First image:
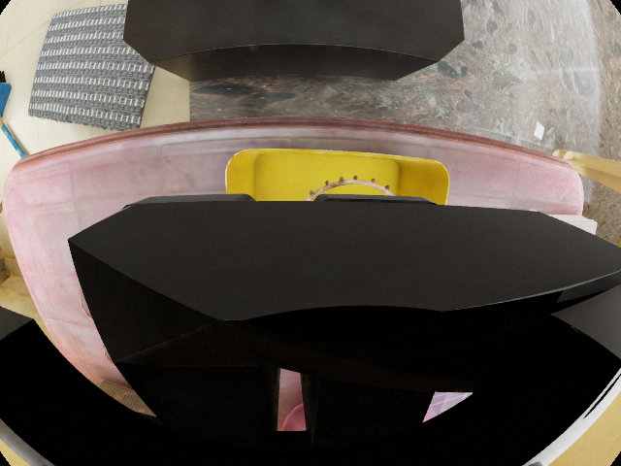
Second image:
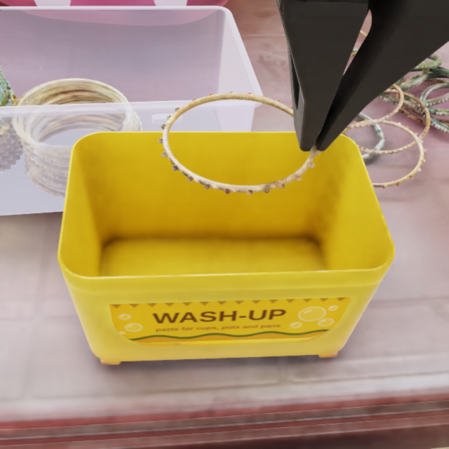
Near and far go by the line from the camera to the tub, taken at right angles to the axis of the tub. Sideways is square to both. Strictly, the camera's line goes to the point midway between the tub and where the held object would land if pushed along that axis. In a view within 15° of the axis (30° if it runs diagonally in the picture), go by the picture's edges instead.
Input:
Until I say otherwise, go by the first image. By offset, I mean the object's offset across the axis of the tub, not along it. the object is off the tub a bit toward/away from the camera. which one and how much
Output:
toward, 6.1 mm
